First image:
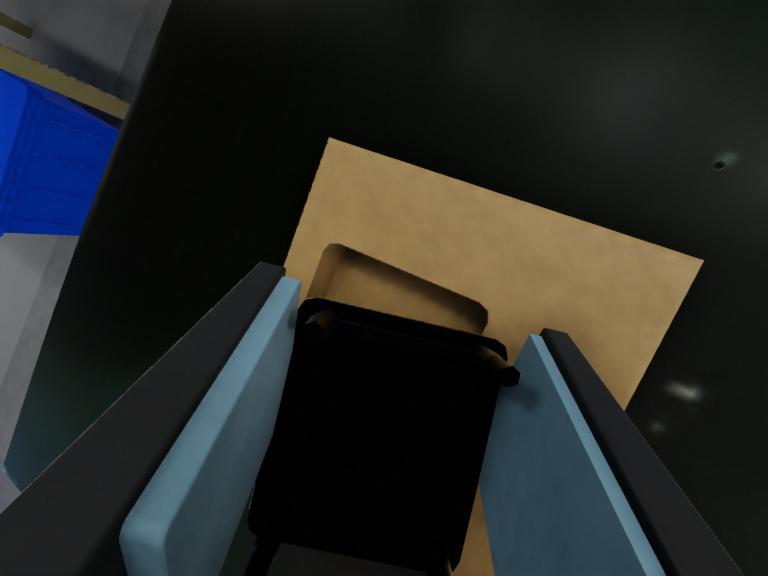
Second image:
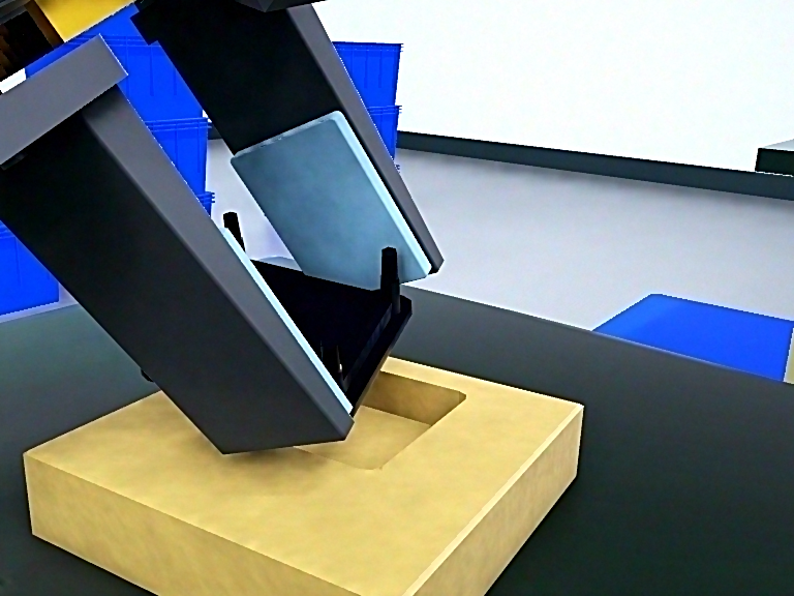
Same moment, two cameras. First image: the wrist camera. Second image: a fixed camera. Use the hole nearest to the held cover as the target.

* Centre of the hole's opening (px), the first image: [367, 361]
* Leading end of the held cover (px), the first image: [378, 431]
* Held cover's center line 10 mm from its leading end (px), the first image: [380, 456]
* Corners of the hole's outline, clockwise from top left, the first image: [327, 237], [493, 308], [410, 494], [266, 403]
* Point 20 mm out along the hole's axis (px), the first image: [327, 383]
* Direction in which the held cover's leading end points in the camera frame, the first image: [-0.04, 0.00, 1.00]
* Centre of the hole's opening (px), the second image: [334, 402]
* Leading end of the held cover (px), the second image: [283, 341]
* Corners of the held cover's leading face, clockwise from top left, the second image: [238, 263], [418, 307], [341, 440], [134, 378]
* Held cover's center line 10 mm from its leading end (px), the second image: [278, 303]
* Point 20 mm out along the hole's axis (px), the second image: [335, 316]
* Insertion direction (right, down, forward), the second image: [-0.03, 0.95, 0.30]
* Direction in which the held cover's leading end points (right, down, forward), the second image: [0.01, 0.77, 0.63]
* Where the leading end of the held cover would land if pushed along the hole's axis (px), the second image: [284, 416]
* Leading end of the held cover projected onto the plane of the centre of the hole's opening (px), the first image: [404, 403]

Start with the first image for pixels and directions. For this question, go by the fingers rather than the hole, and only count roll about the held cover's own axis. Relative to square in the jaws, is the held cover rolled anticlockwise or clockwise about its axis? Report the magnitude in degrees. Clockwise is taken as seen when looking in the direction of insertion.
Clockwise, 1°

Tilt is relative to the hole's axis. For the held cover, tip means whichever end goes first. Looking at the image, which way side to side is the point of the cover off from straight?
Left

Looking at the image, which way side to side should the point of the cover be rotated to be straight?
Right

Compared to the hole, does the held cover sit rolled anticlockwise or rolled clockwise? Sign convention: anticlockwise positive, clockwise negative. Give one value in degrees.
9

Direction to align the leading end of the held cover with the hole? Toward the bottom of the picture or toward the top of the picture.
Up

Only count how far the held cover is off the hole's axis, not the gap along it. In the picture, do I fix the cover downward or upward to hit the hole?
Fix it upward in the picture.

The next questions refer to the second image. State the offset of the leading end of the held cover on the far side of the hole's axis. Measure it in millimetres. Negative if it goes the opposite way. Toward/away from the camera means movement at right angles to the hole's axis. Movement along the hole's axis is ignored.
-6.7
